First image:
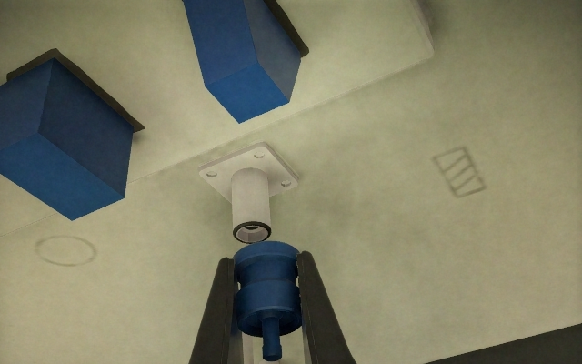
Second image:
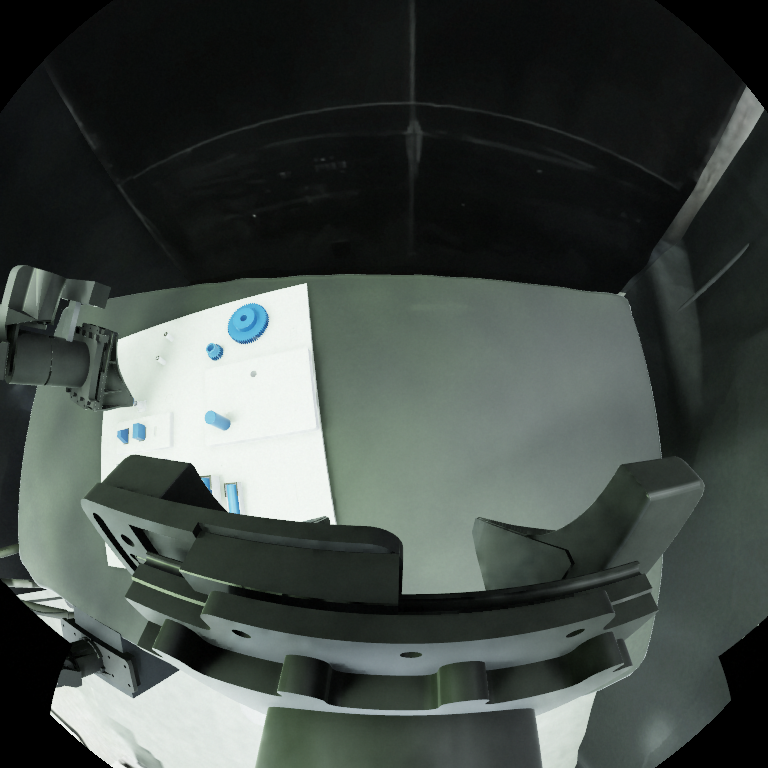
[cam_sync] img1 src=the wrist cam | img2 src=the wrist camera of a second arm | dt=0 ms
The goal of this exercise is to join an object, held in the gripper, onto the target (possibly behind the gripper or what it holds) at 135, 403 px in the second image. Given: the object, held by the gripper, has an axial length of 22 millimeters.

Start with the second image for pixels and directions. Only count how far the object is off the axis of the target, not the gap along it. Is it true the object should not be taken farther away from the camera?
Yes
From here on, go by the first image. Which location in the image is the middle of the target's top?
(252, 234)
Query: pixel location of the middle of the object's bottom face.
(266, 258)
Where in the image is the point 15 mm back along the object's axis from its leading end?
(270, 323)
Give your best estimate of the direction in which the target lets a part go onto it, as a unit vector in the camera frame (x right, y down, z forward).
[-0.07, -0.80, 0.60]
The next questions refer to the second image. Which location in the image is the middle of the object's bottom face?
(131, 401)
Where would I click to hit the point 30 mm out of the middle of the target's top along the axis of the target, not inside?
(122, 397)
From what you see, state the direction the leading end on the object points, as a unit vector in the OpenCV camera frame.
[0.05, 0.32, 0.95]
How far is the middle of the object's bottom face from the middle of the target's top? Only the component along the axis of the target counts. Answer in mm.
6.4 mm
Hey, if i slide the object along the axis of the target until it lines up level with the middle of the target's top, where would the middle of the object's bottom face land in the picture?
(134, 403)
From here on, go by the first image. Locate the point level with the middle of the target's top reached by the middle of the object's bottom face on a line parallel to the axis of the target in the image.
(264, 232)
